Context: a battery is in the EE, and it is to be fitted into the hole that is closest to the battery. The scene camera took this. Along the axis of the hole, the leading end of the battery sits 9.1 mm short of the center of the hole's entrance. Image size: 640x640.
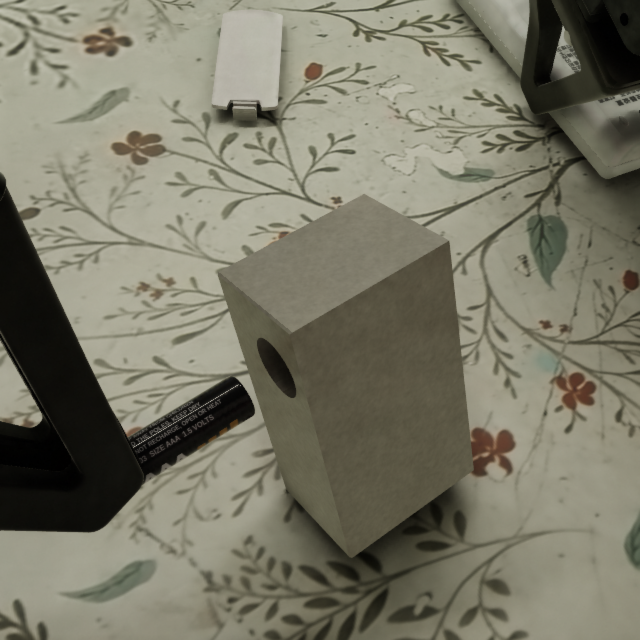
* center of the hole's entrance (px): (276, 368)
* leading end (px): (244, 394)
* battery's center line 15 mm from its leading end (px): (186, 429)
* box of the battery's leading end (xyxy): [231, 374, 257, 413]
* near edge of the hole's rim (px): (285, 362)
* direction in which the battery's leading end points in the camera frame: [0.80, -0.48, 0.35]
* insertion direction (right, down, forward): [0.81, -0.47, 0.35]
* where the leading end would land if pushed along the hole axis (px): (278, 373)
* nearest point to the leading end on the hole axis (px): (242, 388)
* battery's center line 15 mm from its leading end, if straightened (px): (186, 429)
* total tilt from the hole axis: 1°
